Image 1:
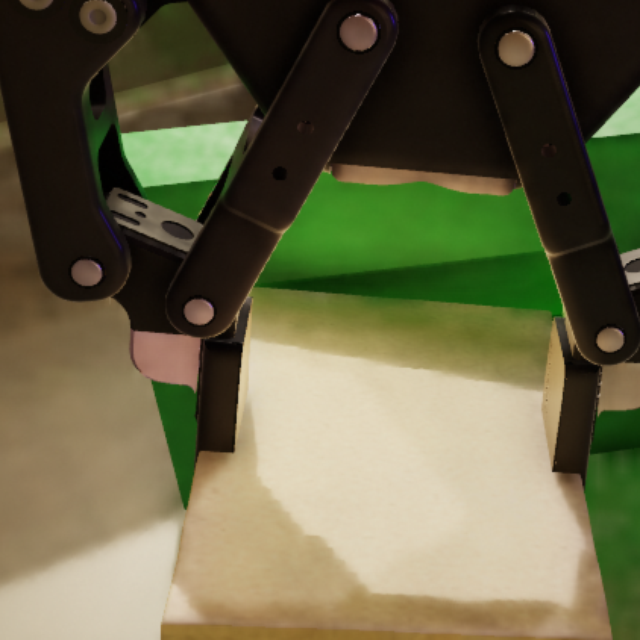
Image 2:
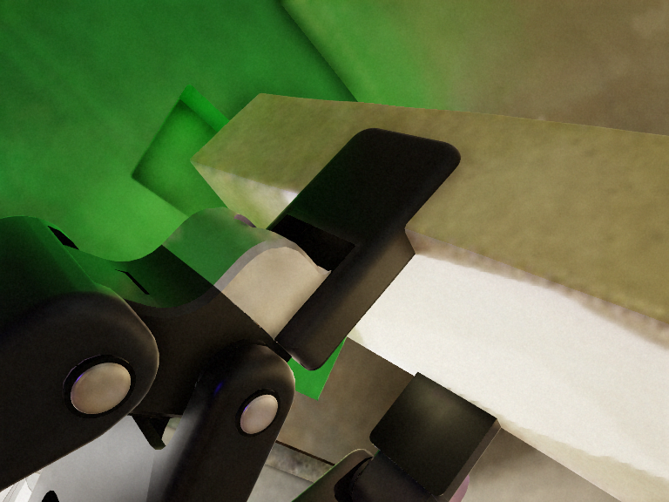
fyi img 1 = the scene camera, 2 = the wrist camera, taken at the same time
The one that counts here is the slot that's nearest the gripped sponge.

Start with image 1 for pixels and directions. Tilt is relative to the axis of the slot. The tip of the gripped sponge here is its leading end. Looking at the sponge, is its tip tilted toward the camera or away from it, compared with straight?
away
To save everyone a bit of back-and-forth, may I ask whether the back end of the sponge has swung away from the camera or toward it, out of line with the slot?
Toward
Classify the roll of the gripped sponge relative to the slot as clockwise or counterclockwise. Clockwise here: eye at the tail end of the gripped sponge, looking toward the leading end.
clockwise
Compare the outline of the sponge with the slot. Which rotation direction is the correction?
Counterclockwise
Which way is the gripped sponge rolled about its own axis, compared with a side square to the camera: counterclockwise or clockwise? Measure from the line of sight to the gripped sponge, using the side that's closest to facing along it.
clockwise
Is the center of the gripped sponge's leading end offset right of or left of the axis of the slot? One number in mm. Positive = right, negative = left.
-4.5
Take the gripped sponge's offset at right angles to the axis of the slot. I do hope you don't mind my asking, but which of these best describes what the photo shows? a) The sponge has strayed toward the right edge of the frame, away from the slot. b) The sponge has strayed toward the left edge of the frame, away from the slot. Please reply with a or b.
b
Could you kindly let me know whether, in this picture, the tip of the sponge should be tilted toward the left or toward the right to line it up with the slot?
The tip should be tilted toward the left.
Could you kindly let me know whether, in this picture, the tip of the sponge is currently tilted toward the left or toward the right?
The tip is tilted toward the right.
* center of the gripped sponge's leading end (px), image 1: x=393, y=343
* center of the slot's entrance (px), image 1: x=411, y=315
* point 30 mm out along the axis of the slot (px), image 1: x=417, y=399
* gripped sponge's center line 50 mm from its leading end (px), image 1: x=389, y=471
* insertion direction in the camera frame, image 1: [-0.15, -0.53, 0.83]
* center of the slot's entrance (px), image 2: x=259, y=208
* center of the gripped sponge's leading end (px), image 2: x=292, y=221
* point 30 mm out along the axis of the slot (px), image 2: x=335, y=219
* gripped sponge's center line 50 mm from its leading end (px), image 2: x=439, y=283
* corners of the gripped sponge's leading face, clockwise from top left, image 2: x=185, y=158, x=257, y=90, x=365, y=264, x=318, y=320
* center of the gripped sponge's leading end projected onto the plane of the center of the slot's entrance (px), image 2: x=268, y=217
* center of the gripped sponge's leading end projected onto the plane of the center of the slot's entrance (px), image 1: x=391, y=316
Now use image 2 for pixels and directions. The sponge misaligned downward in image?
Yes
